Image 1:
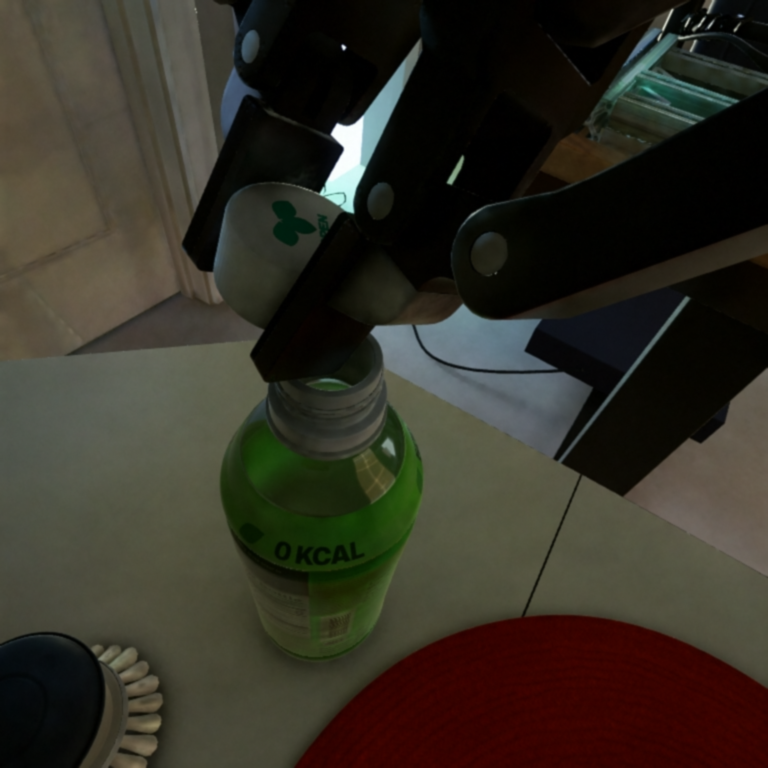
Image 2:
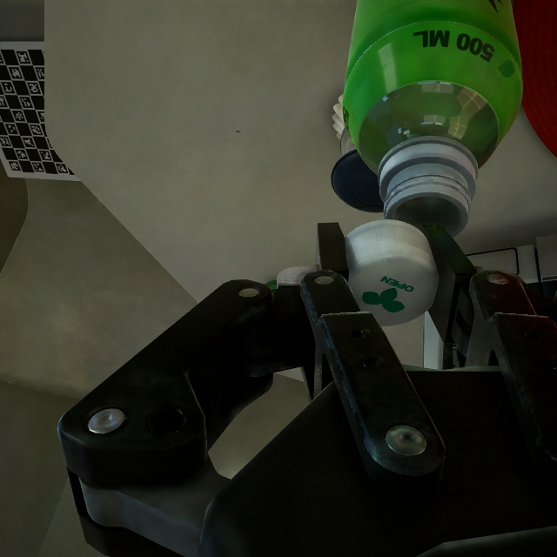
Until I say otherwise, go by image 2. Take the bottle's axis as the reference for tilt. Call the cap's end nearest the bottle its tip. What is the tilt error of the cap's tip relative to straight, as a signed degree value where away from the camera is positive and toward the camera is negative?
+13°
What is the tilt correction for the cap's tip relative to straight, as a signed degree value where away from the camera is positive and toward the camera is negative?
-13°
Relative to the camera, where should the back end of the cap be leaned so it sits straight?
Away from the camera
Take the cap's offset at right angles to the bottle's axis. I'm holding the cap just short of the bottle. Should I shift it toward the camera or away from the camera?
I should shift it toward the camera.
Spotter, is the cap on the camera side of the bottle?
No
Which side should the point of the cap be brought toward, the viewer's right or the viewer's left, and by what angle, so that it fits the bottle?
The viewer's right, 11°
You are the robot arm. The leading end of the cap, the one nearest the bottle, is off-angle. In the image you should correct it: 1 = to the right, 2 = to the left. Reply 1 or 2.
1
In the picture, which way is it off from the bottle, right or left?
left
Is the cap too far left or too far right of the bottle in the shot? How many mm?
Left, 13.3 mm
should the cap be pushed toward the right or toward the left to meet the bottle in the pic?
toward the right
